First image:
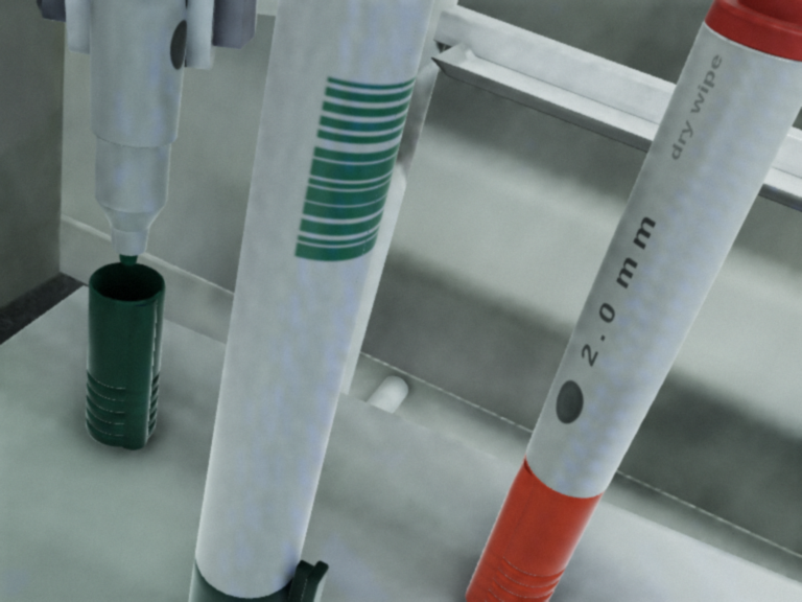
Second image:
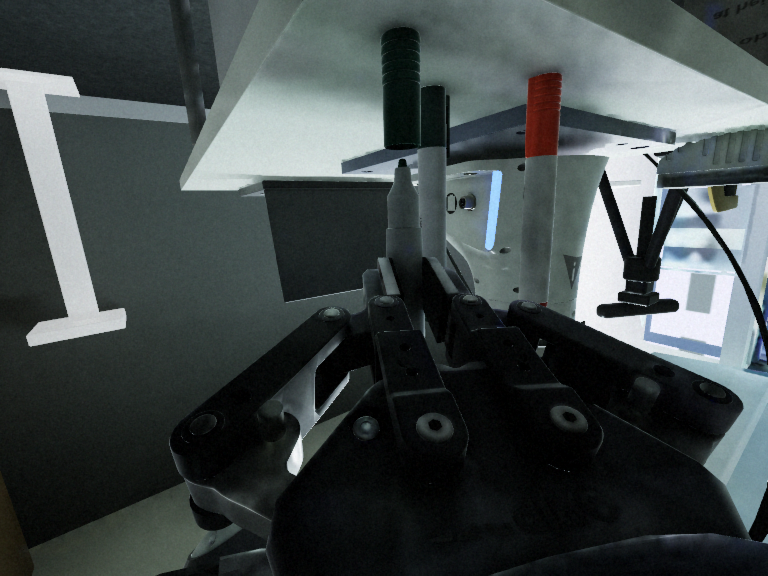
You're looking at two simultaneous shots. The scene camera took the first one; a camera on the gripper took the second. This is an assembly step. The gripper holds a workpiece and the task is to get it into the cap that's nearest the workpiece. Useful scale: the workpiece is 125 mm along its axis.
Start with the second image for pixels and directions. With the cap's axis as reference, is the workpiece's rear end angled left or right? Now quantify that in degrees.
1° left

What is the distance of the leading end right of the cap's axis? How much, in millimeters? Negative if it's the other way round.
-0.3

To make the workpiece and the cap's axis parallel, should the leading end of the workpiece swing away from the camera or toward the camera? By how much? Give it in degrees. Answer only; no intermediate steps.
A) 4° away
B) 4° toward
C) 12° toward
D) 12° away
B

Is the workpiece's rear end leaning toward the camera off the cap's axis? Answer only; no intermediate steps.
yes
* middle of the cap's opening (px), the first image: [128, 282]
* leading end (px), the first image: [128, 264]
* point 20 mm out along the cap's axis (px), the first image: [134, 202]
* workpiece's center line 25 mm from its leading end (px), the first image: [133, 156]
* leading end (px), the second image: [402, 158]
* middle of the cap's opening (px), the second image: [402, 146]
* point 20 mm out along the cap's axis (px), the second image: [404, 194]
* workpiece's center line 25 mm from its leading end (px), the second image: [403, 216]
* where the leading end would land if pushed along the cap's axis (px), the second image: [401, 146]
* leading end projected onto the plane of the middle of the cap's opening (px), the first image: [126, 283]

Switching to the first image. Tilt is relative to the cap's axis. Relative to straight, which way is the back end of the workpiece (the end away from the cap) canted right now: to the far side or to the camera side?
Far side
